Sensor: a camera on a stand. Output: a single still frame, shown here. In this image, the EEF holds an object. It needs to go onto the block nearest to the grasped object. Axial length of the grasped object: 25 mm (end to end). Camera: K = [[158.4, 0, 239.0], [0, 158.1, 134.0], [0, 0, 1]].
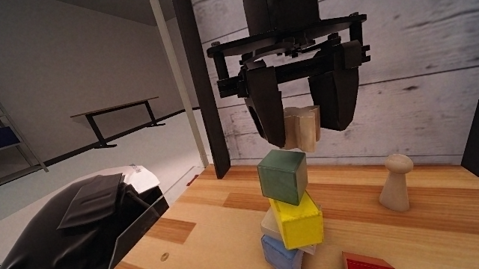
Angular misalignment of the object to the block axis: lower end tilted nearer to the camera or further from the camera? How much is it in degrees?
2.4 deg further
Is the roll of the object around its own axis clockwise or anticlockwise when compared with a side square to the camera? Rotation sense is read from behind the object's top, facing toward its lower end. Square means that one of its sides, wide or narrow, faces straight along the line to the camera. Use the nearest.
Clockwise
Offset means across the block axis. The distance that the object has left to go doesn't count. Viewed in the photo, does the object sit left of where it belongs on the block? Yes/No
No
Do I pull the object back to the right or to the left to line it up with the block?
left
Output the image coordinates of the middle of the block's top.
(281, 158)
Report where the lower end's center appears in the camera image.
(300, 143)
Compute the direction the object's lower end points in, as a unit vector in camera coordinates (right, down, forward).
[0.22, 0.91, 0.36]
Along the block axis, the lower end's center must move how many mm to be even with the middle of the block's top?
9 mm
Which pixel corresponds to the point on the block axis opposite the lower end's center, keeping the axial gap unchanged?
(279, 147)
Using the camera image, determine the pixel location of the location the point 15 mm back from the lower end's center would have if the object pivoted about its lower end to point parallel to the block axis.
(298, 124)
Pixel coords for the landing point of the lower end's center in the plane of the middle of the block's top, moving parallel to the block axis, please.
(301, 154)
